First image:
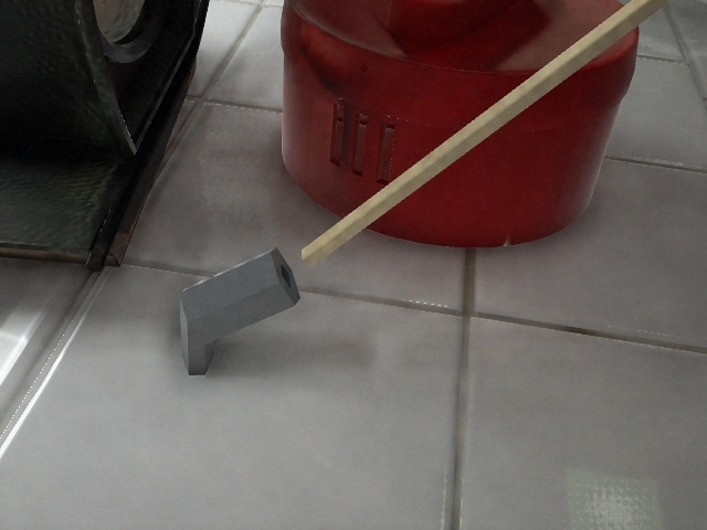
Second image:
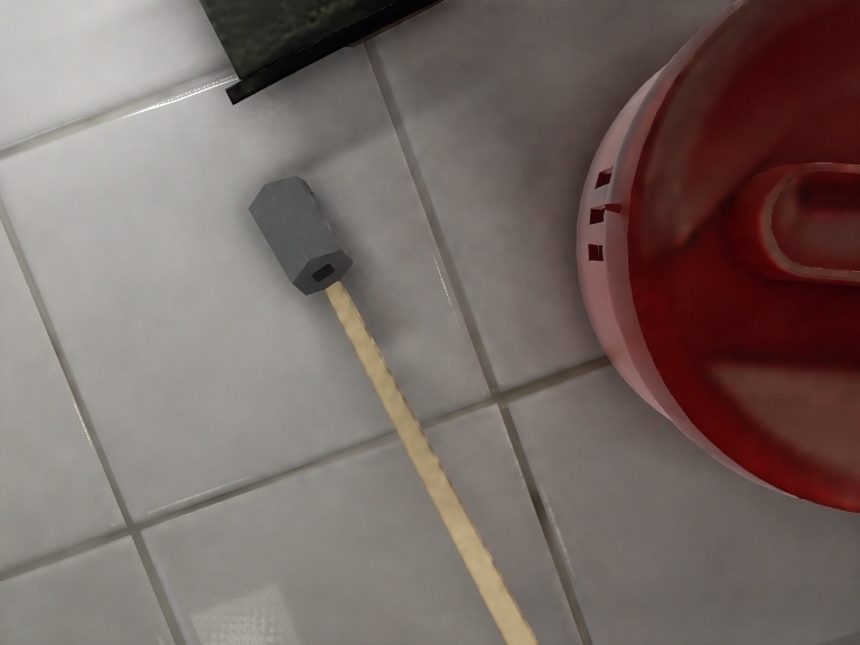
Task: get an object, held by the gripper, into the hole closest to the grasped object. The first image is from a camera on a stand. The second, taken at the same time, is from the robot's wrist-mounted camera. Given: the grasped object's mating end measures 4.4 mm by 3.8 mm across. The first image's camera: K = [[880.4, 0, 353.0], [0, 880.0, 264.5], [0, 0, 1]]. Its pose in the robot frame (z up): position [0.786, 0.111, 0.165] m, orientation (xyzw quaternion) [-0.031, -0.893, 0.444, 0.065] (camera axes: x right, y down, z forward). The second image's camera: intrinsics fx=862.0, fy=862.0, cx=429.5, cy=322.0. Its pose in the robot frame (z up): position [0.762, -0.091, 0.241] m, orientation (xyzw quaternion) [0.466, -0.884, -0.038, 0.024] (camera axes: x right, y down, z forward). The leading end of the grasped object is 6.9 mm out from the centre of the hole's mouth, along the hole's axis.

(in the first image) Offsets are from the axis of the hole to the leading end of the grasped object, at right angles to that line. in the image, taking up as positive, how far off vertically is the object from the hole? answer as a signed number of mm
+2 mm

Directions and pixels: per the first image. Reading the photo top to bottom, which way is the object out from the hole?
Toward the top

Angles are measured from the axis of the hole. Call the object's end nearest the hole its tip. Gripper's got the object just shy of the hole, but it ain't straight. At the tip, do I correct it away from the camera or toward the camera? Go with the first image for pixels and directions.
Toward

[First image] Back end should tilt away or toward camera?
away

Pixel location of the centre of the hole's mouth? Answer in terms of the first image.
(285,275)

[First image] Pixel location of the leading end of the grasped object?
(306,258)

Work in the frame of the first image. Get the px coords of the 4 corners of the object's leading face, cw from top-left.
(301,249), (311,257), (312,268), (302,259)

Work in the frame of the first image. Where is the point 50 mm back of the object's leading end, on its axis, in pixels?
(465,139)

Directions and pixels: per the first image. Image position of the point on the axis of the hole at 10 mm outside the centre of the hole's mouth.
(321,260)

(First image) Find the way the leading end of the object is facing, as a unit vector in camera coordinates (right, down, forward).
[-0.76, 0.56, 0.32]

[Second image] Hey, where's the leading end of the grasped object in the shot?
(335,289)

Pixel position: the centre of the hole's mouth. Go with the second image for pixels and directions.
(323,273)

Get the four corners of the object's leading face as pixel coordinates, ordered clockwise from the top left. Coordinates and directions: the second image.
(323,290), (338,280), (346,288), (331,298)

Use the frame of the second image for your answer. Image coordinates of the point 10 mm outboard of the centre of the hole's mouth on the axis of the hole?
(341,303)

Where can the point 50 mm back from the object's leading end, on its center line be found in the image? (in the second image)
(415,441)

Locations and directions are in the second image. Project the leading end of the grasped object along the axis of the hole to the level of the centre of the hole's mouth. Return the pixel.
(322,268)

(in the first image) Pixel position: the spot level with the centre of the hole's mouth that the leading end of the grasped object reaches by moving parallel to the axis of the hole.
(282,269)
